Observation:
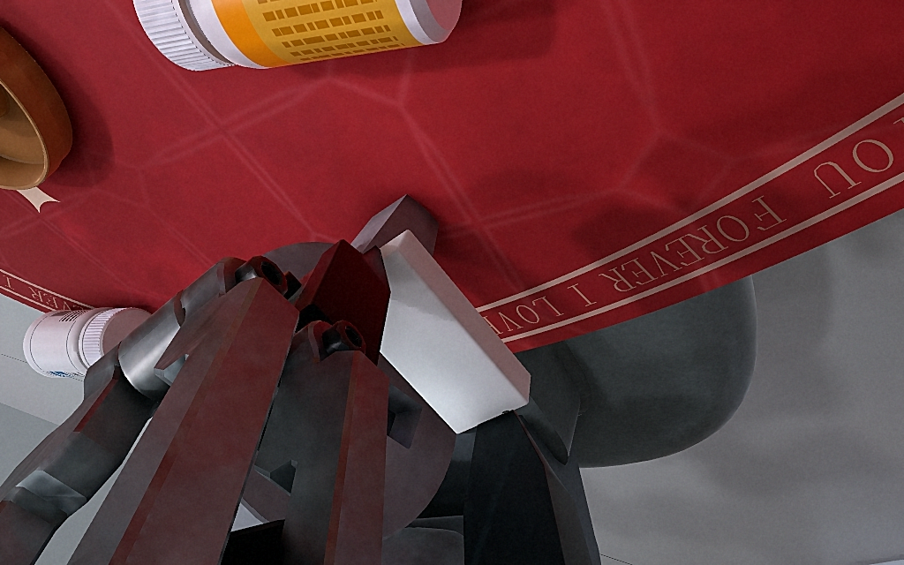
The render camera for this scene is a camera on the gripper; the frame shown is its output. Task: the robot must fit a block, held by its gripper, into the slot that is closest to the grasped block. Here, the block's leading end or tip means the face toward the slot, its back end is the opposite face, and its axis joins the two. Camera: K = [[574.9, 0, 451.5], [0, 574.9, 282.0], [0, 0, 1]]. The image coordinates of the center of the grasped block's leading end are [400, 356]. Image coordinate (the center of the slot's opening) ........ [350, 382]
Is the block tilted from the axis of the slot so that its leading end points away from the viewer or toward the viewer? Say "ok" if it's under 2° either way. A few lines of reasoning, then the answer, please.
If it were straight, the block would be seen about 42° from end-on
It's seen about 56° from end-on
Its back end leans 56 - 42 = 14° away from the viewer, so its leading end points toward the viewer
Answer: Toward
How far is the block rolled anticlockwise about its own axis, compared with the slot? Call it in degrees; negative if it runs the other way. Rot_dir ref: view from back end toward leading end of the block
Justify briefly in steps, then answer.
Across its leading end, its midline runs from [334, 284] to [460, 420]
Matched to the slot, that would run from [328, 295] to [462, 407]
So it's rolled about 11° clockwise
Answer: -11
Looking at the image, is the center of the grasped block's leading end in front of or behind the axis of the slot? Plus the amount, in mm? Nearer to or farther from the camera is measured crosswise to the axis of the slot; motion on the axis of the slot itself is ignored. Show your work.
Leading end at [400, 356], slot at [350, 382]
Gap along the axis ≈ 27.9 mm
Pushed straight in, it lands at [338, 380]
Its miss has a component of 10.3 px toward the viewer
Scale that way ≈ 2.89 px/mm
Offset = 10.3 / 2.89 = 3.6 mm
Answer: 3.6 mm in front
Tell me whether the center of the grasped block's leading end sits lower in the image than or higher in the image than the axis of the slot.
Higher
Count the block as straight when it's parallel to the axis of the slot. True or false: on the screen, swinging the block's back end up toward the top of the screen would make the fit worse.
True
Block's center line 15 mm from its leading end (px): [446, 331]
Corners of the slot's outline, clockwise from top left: [286, 308], [423, 406], [409, 450], [262, 352]
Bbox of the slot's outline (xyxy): [262, 308, 423, 450]
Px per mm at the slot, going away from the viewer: 2.8
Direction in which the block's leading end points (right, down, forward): [-0.77, 0.46, 0.44]
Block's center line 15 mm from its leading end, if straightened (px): [440, 340]
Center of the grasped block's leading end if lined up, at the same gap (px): [412, 358]
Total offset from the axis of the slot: 4.0 mm
